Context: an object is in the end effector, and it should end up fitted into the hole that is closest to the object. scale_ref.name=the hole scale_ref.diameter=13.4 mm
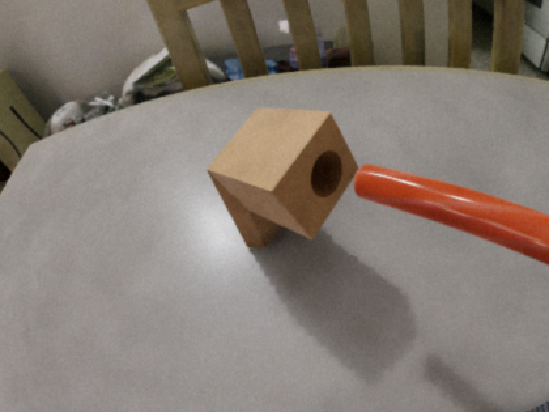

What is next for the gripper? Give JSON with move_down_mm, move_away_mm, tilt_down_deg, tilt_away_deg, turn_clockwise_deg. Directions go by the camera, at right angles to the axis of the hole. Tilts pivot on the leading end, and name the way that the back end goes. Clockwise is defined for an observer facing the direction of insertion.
{"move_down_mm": 0.8, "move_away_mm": 2.1, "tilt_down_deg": 1, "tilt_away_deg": 2, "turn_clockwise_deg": 0}

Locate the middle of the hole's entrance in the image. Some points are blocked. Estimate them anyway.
(327, 174)

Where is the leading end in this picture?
(363, 180)

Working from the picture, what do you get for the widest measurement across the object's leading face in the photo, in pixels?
35

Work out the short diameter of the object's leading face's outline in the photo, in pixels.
19

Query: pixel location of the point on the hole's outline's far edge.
(341, 177)

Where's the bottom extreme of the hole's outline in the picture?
(321, 197)

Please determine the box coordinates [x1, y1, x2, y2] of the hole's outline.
[311, 150, 342, 197]

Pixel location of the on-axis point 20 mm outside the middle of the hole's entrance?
(391, 192)

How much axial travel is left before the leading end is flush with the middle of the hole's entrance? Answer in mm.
12.9 mm

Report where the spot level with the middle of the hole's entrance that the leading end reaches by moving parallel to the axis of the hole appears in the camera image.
(323, 170)
